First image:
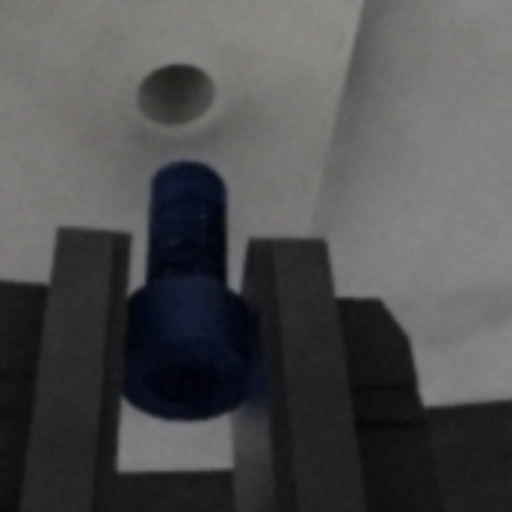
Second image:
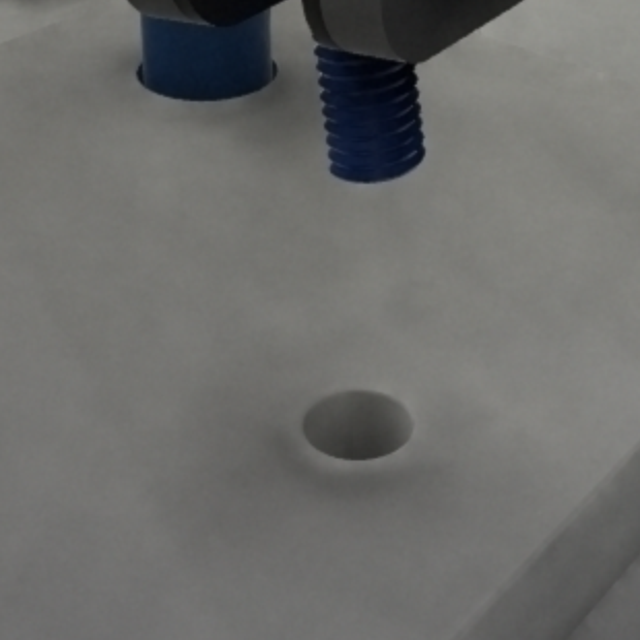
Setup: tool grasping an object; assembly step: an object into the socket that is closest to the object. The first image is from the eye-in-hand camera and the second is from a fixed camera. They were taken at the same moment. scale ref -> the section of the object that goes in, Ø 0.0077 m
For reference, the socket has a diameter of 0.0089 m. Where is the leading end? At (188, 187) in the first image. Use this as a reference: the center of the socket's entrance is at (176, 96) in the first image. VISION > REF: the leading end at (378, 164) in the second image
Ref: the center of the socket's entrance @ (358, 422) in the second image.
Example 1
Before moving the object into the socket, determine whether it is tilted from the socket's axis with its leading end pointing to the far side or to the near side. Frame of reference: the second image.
Near side
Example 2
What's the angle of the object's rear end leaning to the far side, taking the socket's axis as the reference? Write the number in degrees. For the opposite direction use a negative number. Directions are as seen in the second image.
4.7
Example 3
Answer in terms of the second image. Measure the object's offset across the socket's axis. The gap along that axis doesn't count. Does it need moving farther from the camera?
No.
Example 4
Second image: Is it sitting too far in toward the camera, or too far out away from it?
Too far out away from it
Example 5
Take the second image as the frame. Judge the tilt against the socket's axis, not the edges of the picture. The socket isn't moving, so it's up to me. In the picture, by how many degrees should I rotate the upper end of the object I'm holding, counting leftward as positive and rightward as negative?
-7.0°
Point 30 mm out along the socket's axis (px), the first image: (213, 274)
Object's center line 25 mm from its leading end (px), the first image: (184, 369)
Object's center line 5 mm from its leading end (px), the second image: (371, 106)
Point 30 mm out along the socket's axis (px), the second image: (362, 99)
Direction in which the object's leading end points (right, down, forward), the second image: [0.08, 0.93, 0.37]
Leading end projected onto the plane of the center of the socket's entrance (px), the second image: (374, 386)
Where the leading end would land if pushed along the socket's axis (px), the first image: (164, 64)
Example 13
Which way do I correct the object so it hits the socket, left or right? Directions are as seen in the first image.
right
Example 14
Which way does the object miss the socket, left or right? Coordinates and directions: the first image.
left
